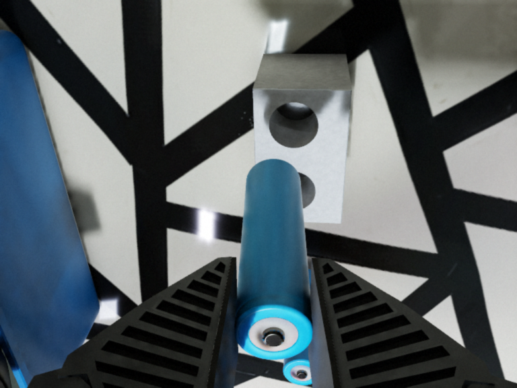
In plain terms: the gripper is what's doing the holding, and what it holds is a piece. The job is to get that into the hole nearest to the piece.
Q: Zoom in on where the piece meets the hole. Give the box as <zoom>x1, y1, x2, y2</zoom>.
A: <zoom>130, 0, 430, 300</zoom>
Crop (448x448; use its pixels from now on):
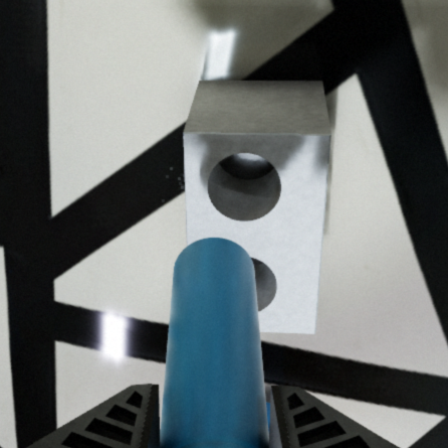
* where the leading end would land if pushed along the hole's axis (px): [223, 204]
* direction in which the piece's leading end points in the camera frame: [0.02, -0.55, 0.84]
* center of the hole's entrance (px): [244, 188]
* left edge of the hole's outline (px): [207, 183]
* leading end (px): [213, 271]
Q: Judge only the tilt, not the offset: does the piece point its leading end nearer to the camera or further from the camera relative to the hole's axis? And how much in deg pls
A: 1° nearer
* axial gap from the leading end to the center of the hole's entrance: 35.2 mm
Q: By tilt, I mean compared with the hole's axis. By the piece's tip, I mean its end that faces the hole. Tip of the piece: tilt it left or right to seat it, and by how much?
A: Right by 4°
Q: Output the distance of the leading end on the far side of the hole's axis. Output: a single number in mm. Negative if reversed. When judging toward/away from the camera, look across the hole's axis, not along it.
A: 5.4
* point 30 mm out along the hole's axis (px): [238, 241]
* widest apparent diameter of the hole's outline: 74 px
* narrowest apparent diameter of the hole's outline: 68 px
